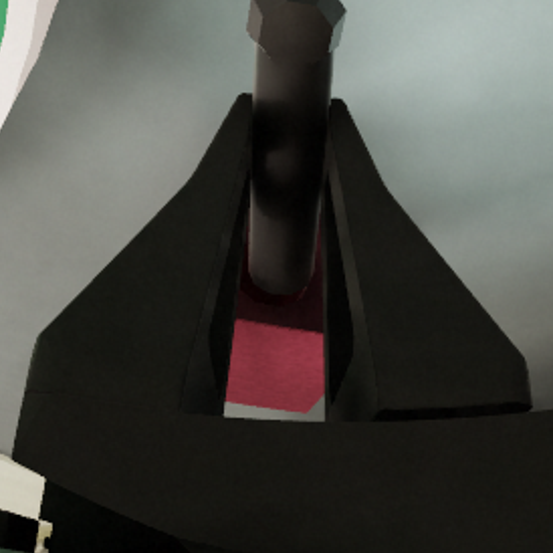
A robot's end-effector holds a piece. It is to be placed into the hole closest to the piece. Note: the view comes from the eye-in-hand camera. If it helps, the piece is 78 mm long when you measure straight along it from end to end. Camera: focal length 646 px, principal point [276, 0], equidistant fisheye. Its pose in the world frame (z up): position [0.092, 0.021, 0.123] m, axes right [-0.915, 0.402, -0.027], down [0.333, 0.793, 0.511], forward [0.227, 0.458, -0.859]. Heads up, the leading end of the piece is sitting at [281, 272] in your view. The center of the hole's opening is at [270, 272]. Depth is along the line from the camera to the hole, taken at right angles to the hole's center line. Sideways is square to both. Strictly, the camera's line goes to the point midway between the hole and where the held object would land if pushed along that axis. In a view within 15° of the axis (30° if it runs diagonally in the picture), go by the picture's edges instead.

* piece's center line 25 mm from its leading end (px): [286, 195]

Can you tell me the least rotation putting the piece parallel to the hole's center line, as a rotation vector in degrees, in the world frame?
[-7, 6, -14]

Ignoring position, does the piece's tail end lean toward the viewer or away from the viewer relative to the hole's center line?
away

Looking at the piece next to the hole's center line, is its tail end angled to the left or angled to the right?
left

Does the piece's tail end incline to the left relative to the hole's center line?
yes
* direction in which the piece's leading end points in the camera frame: [-0.05, 0.93, 0.37]

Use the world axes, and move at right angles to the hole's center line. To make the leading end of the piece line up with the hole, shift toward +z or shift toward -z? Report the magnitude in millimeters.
1.8 mm -z
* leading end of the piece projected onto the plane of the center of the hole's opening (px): [276, 279]
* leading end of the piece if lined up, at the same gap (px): [274, 265]
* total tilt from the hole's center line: 17°
